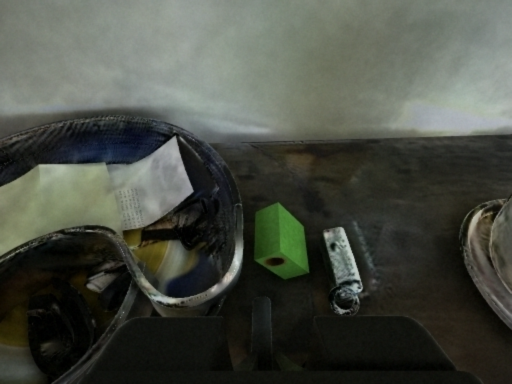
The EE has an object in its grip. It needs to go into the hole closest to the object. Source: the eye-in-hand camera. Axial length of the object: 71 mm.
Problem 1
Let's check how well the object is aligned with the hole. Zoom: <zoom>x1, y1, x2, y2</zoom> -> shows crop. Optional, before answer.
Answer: <zoom>140, 184, 340, 384</zoom>
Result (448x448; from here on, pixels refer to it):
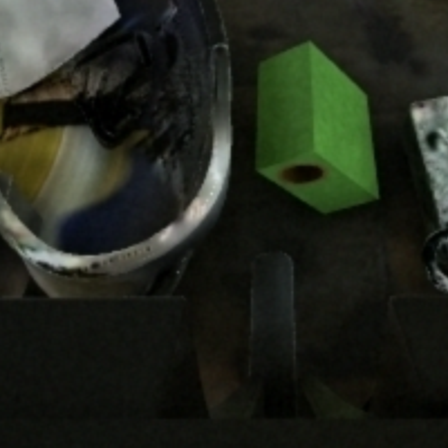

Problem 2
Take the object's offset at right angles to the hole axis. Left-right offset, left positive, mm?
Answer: 9 mm

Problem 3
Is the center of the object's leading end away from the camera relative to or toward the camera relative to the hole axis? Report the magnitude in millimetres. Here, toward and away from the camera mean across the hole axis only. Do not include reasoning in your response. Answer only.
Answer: 5 mm toward

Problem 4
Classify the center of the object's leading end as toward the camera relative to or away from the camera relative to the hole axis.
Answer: Toward
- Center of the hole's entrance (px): [302, 174]
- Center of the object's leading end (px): [272, 256]
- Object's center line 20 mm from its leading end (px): [272, 335]
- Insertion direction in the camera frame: [0.02, -0.74, 0.67]
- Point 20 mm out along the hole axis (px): [304, 235]
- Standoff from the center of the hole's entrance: 28 mm
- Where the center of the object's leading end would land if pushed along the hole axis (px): [273, 166]
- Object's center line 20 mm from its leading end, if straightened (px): [271, 334]
